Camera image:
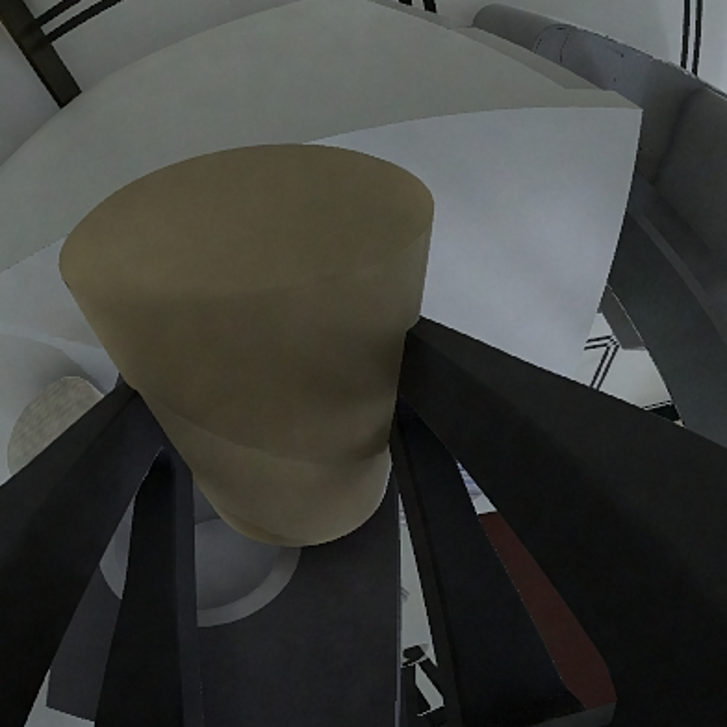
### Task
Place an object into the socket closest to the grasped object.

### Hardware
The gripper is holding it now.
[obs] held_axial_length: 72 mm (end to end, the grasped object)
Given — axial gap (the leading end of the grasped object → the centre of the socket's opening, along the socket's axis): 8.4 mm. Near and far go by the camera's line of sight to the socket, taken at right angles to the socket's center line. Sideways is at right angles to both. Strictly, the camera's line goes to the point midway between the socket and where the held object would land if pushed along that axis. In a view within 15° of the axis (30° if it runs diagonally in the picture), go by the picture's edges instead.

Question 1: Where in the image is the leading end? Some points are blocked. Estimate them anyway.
(297, 479)
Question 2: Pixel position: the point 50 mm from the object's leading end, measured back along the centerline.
(266, 329)
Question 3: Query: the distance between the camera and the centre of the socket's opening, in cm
11.2 cm
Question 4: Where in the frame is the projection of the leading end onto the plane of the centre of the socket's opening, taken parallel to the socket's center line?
(299, 492)
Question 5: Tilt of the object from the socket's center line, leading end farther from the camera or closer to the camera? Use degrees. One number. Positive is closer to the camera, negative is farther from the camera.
2
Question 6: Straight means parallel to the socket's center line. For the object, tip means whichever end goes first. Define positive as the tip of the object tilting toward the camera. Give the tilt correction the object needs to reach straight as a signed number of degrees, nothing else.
-2
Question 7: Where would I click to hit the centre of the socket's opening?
(192, 541)
